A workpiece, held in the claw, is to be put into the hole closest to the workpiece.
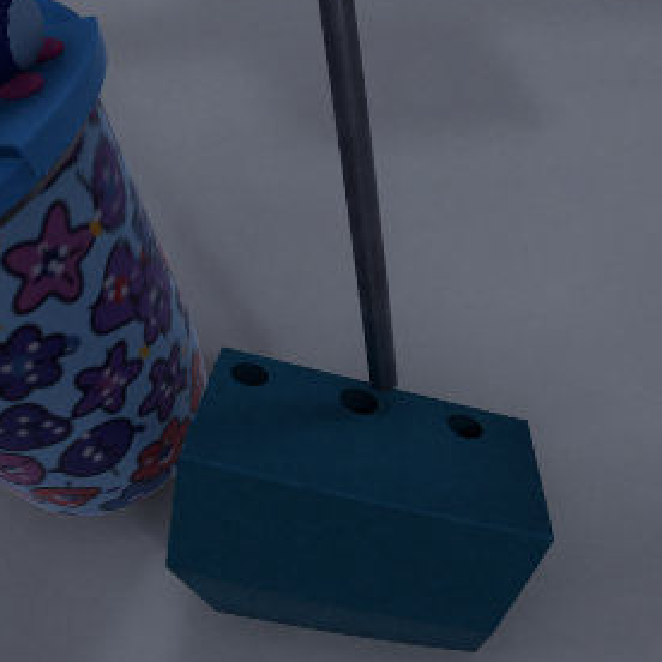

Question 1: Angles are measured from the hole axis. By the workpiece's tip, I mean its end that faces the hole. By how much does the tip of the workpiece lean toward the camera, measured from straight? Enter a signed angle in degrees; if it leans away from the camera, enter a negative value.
-8.3°
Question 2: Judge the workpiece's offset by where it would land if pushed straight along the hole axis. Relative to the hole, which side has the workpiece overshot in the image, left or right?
Right
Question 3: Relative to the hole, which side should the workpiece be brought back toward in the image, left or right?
Left
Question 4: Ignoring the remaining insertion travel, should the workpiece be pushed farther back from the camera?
No.
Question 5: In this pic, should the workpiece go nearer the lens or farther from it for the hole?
Nearer
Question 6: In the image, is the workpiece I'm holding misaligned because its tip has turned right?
Yes
